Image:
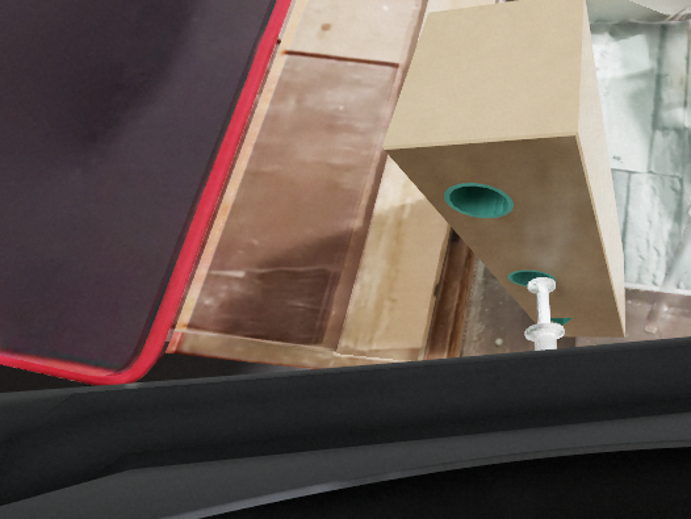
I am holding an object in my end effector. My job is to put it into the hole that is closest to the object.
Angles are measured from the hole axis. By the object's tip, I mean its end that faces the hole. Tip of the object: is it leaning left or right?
Left.
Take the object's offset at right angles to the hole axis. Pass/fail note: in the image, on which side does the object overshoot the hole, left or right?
Right
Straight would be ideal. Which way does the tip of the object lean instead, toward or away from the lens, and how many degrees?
Away from the lens, 8°
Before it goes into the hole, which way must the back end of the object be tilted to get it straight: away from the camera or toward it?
The back end must be tilted 8° away from the camera.
